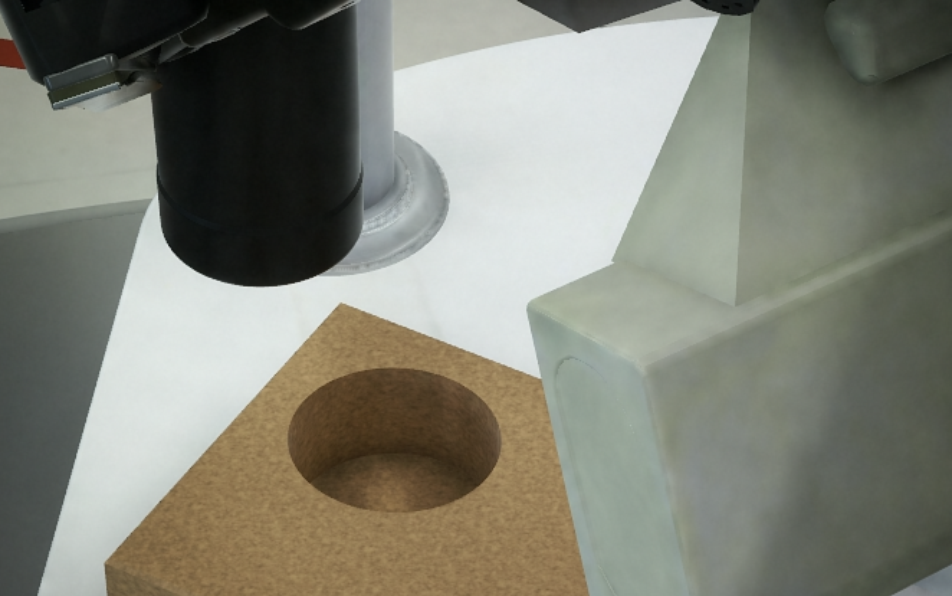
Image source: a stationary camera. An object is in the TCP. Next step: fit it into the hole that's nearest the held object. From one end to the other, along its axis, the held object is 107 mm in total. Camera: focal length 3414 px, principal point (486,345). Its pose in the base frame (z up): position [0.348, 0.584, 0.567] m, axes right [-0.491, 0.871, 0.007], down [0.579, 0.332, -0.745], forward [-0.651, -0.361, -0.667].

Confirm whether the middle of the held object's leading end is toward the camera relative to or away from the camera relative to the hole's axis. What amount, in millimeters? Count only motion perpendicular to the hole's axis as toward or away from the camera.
13.4 mm away

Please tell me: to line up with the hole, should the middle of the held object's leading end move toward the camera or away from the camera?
Toward

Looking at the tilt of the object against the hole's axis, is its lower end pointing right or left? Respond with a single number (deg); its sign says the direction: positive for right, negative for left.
0

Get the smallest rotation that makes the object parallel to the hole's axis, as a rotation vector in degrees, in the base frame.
[0, 0, 0]

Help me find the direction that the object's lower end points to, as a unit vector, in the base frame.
[-0.01, 0.00, -1.00]

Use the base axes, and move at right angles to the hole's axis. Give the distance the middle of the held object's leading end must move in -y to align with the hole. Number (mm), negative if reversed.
-24.2
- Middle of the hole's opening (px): (394,438)
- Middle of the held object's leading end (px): (262,227)
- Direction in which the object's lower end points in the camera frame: [0.00, 0.74, 0.67]
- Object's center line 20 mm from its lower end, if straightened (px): (258,129)
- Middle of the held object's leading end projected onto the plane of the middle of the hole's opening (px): (270,387)
